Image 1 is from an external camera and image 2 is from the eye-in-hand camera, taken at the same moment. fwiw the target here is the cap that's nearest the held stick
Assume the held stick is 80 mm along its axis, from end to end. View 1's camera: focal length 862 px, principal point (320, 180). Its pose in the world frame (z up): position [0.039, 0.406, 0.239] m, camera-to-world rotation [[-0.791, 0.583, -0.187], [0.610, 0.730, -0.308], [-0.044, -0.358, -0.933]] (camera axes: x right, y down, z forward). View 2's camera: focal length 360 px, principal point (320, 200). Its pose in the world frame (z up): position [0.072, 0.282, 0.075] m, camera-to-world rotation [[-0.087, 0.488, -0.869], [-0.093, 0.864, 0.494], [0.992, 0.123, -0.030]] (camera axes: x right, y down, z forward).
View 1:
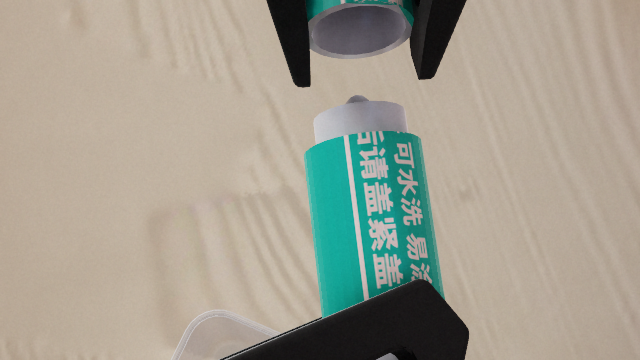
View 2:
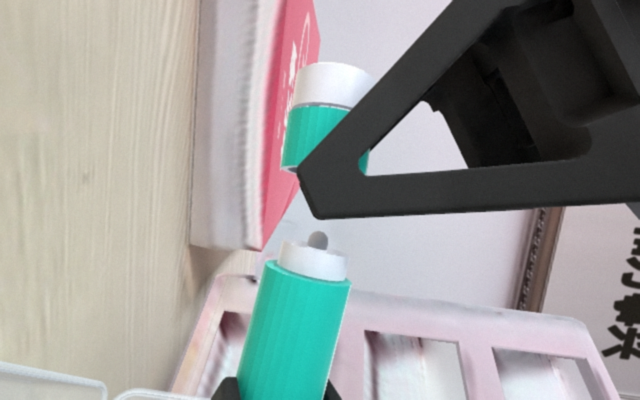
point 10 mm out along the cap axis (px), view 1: (363, 71)
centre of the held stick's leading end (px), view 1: (356, 95)
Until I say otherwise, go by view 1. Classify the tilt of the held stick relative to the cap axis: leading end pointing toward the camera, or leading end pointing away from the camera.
toward
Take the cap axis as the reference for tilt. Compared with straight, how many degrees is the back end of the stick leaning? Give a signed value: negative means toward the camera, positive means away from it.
+6°
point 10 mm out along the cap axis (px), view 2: (318, 207)
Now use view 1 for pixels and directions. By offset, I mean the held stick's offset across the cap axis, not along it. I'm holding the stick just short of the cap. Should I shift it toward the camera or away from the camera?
I should shift it away from the camera.
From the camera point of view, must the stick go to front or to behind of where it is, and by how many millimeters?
To behind, 1.7 mm
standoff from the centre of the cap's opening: 16.6 mm
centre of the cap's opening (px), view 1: (358, 31)
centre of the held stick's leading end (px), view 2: (320, 231)
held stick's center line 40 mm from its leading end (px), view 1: (380, 280)
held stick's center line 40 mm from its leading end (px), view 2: (285, 368)
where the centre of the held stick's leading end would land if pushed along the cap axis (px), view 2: (328, 173)
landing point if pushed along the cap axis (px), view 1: (349, 28)
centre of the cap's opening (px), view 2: (323, 174)
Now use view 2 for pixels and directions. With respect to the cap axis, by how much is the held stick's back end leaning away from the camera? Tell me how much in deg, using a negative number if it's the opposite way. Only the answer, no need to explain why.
2
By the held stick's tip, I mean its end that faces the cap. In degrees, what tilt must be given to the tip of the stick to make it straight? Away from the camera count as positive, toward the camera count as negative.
+2°
